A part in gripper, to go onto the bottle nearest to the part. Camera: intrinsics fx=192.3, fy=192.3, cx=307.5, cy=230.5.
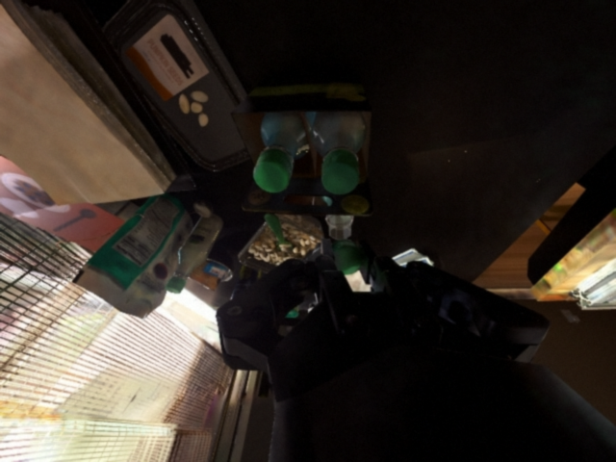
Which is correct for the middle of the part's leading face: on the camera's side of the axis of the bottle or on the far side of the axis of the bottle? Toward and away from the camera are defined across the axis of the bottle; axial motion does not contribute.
Far side

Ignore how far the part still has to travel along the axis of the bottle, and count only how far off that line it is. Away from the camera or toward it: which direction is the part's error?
Away from the camera.

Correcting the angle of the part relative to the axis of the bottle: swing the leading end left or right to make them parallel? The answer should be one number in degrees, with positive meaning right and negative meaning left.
8

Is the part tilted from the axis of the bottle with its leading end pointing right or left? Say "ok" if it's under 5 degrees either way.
Left

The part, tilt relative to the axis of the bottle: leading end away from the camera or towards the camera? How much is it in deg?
34 degrees away

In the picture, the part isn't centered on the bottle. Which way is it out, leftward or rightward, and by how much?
Rightward, 2 mm

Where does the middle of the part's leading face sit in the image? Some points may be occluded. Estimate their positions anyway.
[343, 252]

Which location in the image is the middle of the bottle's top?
[339, 232]

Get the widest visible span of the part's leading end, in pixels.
29

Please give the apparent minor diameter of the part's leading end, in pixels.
27

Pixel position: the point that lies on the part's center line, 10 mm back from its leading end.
[345, 256]

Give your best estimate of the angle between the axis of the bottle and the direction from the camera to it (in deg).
49

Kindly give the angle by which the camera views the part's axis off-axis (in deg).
23

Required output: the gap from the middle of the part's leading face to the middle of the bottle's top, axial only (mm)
16

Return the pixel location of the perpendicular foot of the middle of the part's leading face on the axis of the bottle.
[340, 247]

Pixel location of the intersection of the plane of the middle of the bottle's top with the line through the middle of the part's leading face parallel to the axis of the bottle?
[342, 237]
